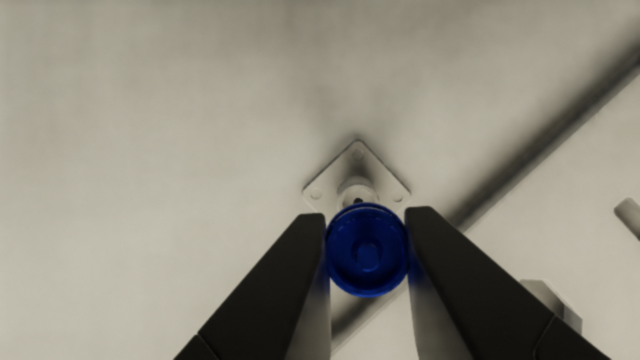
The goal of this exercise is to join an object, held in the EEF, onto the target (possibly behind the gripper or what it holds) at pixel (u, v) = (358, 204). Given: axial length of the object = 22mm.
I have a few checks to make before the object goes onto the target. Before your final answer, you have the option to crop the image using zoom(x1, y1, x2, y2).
zoom(270, 170, 440, 340)
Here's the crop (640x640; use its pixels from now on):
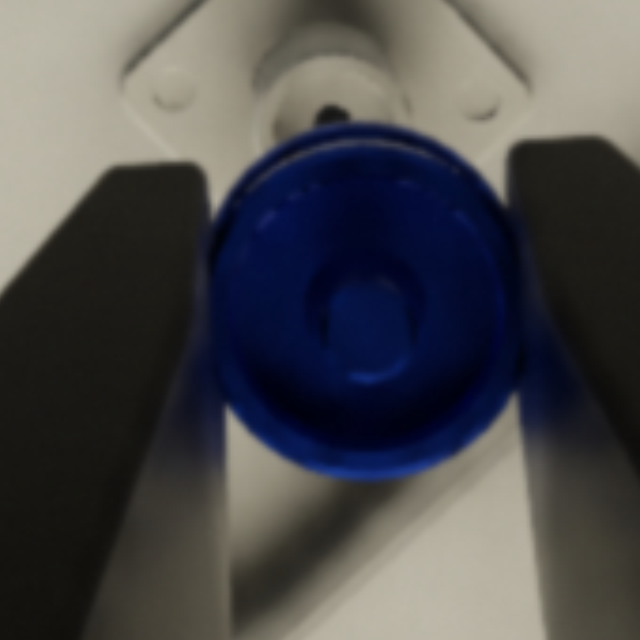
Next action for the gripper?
Swing the object's rear end 6.0 degrees toward the bottom of the picture, pivoting on its leading end. Move the object 0.9 mm to the left and 5.0 mm toward the top of the picture. Then push it straight on.
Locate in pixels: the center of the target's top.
(333, 130)
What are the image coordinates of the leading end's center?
(361, 278)
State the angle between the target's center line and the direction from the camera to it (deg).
7.9
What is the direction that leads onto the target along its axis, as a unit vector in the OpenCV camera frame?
[0.03, -0.10, 0.99]
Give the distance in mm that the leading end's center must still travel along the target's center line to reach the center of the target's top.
Hard to tell when looking along the axis: probably 6 to 20 mm. A look from the side would settle it.
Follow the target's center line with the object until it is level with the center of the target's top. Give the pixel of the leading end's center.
(350, 227)
